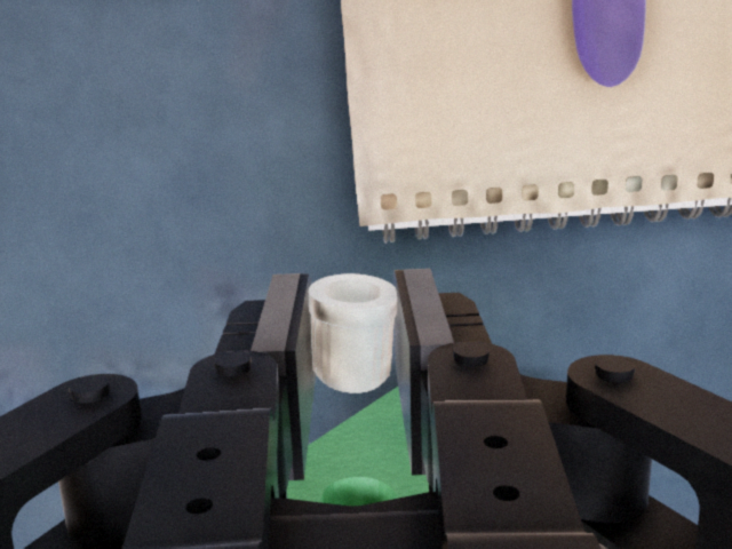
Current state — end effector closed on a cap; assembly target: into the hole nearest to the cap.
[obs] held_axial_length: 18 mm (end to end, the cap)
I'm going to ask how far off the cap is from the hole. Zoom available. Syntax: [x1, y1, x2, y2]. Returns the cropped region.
[140, 169, 520, 549]
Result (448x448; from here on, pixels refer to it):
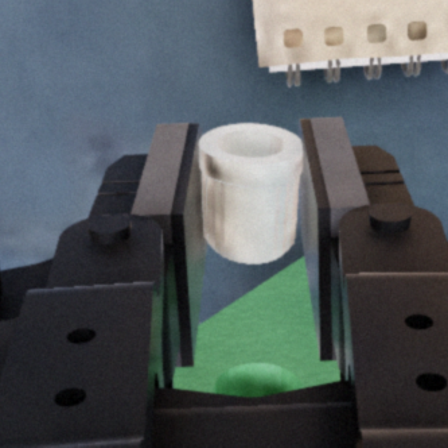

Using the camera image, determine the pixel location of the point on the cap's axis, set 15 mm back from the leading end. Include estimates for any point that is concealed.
(252, 159)

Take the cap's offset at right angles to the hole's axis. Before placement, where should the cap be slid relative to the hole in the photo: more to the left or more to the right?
It should be slid more to the right.

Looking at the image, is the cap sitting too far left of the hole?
Yes

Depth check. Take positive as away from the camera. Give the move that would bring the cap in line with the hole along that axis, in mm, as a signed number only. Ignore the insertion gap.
+9.9

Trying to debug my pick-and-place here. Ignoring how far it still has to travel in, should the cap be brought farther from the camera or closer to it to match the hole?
Farther

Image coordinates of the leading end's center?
(249, 246)

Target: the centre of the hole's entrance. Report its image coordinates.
(259, 389)

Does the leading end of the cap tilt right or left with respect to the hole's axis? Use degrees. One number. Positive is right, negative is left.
-1

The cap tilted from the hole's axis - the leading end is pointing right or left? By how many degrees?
left, 1 deg

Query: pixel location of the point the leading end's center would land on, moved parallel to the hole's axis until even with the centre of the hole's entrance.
(247, 425)

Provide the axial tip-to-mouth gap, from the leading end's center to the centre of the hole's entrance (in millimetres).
34.8 mm
